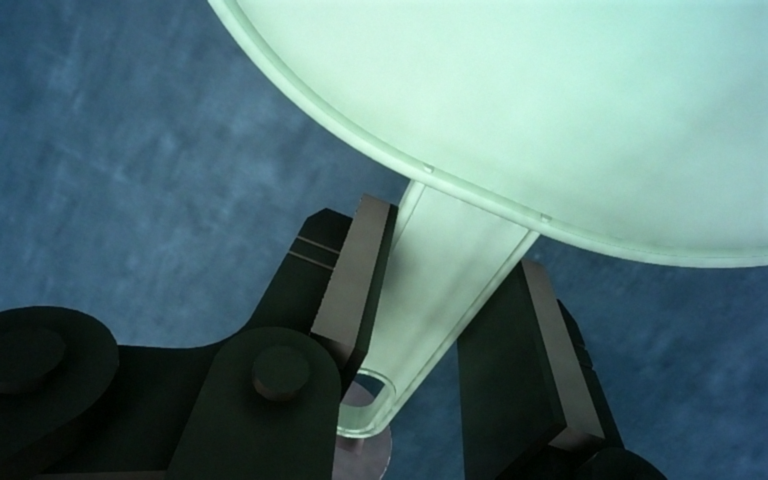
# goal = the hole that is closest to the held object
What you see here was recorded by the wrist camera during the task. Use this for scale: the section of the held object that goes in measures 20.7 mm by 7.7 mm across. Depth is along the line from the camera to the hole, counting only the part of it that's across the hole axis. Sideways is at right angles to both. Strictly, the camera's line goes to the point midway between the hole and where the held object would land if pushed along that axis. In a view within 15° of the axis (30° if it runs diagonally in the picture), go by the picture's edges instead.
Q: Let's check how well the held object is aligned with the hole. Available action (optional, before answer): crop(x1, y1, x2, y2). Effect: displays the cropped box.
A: crop(190, 170, 500, 480)
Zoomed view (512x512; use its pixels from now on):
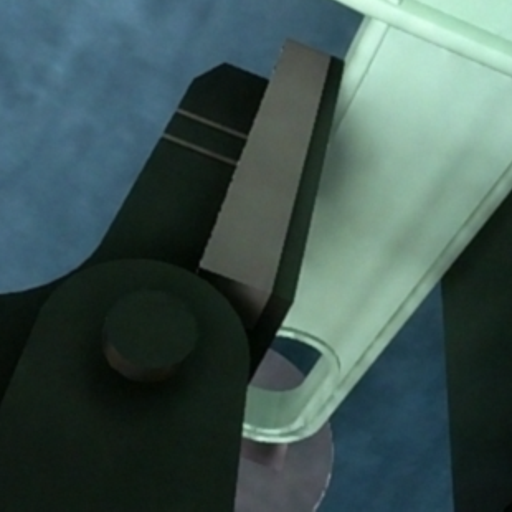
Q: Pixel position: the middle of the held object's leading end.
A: (244, 416)
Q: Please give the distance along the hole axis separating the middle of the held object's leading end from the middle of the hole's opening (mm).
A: 20 mm
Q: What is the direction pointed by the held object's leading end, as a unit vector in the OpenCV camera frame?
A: [-0.36, 0.73, 0.58]
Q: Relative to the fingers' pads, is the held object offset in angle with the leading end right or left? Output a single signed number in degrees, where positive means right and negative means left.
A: -1
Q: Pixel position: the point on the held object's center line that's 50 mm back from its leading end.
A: (368, 217)
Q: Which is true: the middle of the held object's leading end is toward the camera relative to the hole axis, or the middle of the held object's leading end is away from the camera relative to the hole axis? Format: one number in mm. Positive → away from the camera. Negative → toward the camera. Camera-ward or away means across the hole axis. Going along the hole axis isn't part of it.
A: -9
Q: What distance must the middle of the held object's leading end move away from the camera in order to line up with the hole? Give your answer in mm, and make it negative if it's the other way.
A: 9
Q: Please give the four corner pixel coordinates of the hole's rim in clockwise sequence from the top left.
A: (185, 388), (290, 427), (281, 471), (170, 431)
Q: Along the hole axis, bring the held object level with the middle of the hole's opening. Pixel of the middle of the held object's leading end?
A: (210, 474)
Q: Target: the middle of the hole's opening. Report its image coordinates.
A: (232, 429)
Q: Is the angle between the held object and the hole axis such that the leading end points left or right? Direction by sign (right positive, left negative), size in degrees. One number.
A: -1
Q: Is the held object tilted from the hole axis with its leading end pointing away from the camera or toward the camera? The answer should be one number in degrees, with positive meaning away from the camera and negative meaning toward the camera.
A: 0
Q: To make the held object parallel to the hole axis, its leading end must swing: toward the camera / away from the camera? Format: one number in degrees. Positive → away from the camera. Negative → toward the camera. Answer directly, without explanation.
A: 0
